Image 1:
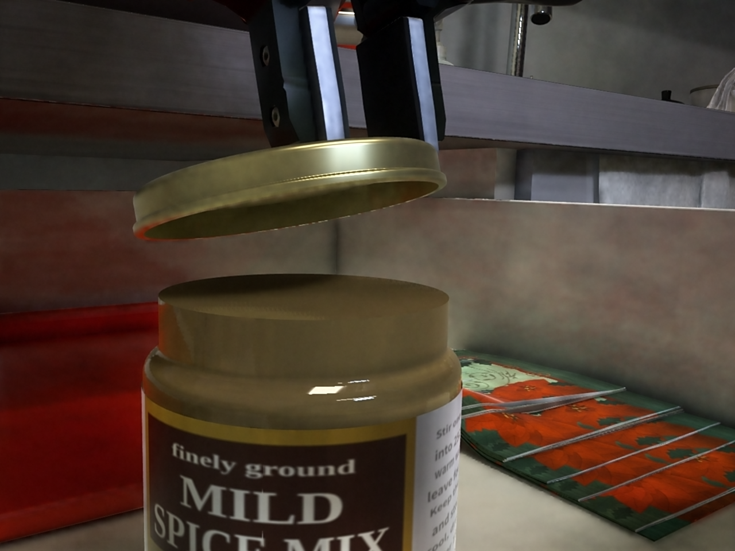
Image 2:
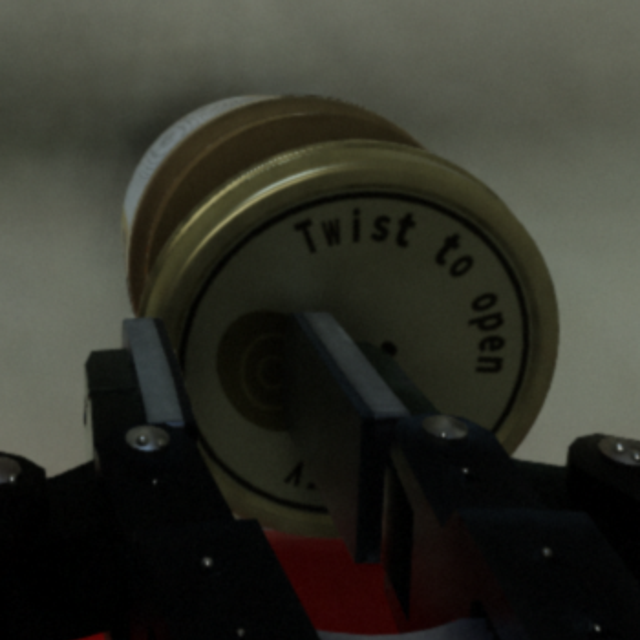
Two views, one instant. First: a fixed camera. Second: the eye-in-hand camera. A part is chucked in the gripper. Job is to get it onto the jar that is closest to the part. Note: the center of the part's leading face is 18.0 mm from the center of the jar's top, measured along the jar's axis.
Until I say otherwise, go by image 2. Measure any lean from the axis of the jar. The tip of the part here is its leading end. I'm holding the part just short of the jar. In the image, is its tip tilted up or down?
Up
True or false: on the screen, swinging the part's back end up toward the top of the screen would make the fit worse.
False
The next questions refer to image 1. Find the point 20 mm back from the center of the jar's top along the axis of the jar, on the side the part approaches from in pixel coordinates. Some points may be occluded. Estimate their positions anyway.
(307, 205)
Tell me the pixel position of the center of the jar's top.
(306, 292)
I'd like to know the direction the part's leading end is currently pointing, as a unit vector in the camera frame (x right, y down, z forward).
[0.17, 0.98, 0.00]
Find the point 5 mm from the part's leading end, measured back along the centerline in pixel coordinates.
(291, 192)
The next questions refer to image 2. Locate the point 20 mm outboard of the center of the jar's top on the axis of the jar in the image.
(341, 303)
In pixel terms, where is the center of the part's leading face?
(338, 337)
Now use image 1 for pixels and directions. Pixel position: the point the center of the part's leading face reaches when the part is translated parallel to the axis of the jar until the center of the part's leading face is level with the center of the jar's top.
(293, 288)
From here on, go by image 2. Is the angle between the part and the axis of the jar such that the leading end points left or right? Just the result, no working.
left
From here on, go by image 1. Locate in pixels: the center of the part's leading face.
(294, 213)
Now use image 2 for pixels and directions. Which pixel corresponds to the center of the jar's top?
(316, 282)
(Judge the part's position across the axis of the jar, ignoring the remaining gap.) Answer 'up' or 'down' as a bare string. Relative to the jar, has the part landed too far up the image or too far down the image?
down
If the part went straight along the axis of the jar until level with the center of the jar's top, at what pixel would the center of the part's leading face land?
(316, 314)
